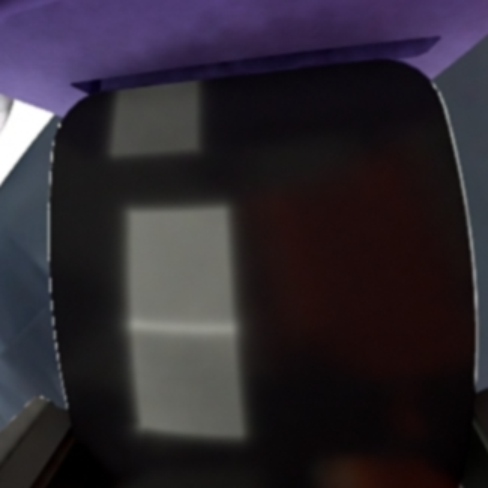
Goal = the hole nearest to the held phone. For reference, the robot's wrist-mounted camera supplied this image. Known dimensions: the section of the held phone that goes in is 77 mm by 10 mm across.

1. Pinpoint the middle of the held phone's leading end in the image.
(237, 81)
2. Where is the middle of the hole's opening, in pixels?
(251, 68)
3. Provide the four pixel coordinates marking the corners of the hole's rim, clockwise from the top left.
(66, 83), (443, 35), (423, 56), (93, 97)
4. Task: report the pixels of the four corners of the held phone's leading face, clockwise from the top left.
(81, 89), (402, 51), (389, 72), (102, 105)
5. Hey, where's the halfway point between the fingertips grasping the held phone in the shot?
(271, 414)
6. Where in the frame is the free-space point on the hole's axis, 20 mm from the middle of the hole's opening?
(262, 169)
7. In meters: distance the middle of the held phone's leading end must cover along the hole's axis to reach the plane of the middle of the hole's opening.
0.0027 m
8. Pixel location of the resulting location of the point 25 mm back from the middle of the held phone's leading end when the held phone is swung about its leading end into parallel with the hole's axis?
(249, 212)
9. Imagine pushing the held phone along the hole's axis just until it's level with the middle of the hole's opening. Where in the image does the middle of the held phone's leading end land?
(236, 68)
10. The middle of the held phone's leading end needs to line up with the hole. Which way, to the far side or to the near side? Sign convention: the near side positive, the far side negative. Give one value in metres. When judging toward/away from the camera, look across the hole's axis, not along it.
-0.0011
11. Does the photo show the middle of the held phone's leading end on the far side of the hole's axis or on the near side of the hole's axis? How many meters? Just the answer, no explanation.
0.0011 m to the near side
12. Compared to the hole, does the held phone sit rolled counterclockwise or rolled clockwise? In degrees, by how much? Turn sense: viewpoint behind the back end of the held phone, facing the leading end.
0 deg
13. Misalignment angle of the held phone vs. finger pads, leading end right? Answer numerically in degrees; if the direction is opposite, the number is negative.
0
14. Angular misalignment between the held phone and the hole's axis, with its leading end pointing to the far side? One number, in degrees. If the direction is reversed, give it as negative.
+7
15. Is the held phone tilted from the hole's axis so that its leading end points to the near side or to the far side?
far side
